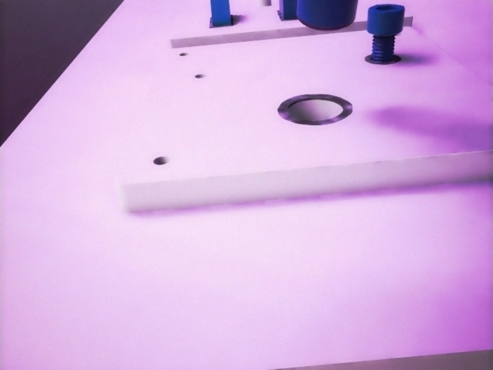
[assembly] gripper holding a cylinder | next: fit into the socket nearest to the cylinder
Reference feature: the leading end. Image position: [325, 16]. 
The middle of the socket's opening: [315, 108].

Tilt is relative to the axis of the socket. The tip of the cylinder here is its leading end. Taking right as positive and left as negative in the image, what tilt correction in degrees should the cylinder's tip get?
4.7°

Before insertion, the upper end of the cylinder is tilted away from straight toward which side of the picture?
Right

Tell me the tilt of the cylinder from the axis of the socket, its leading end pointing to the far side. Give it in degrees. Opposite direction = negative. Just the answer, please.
+15.1

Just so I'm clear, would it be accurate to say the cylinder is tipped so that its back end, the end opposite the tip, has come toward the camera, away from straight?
Yes

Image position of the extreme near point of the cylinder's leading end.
[325, 32]

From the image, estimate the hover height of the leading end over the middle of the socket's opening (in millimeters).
26.7 mm

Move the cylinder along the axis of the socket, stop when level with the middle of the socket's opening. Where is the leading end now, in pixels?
[324, 108]
